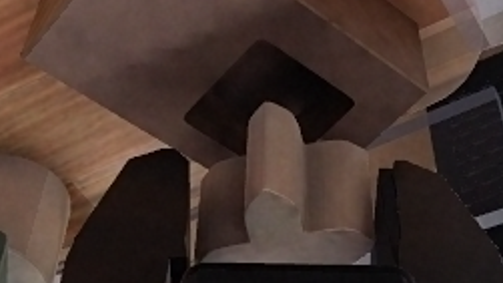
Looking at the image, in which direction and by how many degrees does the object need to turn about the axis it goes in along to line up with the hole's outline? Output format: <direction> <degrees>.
clockwise 7
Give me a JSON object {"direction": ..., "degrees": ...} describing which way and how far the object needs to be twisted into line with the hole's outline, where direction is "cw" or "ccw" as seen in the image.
{"direction": "cw", "degrees": 7}
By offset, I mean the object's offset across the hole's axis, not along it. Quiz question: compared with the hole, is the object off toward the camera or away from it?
Away from it
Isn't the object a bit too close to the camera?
No
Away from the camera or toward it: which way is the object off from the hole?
away
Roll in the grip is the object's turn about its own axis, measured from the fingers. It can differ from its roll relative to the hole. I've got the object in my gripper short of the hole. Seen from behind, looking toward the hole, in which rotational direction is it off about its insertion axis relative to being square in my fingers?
Clockwise
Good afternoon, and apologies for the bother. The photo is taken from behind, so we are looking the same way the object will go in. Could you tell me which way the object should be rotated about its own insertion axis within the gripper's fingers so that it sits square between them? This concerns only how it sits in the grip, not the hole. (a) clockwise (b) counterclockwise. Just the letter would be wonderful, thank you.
b
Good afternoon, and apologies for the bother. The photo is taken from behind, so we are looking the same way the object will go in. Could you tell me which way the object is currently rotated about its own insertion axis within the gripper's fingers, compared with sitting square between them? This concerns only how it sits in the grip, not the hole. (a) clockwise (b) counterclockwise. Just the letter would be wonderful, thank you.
a
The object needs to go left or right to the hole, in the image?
Left
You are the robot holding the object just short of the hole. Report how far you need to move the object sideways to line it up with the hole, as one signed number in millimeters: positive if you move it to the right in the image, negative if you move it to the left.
-3 mm
